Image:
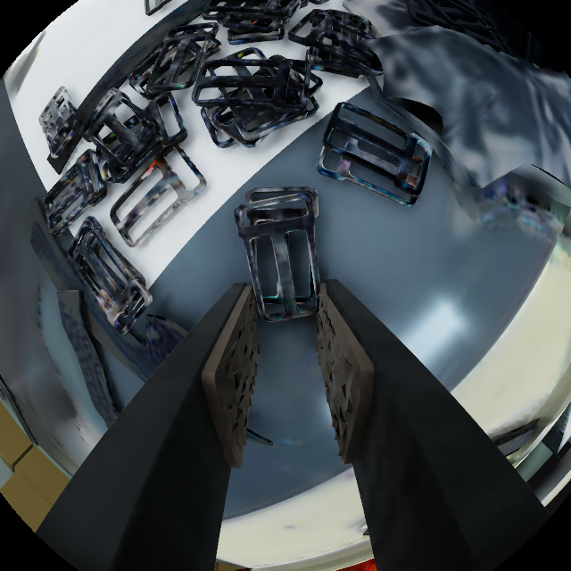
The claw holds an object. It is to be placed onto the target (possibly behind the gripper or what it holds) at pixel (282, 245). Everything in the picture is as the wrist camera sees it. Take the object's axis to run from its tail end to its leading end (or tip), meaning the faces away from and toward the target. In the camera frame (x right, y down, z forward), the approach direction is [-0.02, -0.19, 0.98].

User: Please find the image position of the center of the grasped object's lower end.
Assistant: [282, 259]

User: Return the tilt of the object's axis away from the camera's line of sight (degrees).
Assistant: 10°

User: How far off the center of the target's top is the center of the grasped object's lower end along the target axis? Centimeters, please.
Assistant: Can't tell exactly from nearly end-on: about 0.00 to 0.70 cm. A side view would settle it.

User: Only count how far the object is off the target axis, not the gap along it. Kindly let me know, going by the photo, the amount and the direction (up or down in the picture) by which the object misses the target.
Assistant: Down, 4.0 mm

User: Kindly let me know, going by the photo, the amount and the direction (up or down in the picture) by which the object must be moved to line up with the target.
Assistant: Up, 4.0 mm

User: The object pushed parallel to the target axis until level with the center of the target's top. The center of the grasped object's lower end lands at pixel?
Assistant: [282, 259]

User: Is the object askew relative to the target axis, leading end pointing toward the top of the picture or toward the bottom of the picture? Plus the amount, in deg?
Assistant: Can't tell exactly from this view: somewhere between 21° up and 9° down. A closer look or another angle would help.

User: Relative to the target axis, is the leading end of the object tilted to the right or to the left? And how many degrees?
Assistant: Can't tell exactly from this view: probably between 4° left and 25° right. I'd look again from closer, or from another side.

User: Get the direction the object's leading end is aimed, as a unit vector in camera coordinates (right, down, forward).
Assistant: [-0.01, -0.28, 0.96]
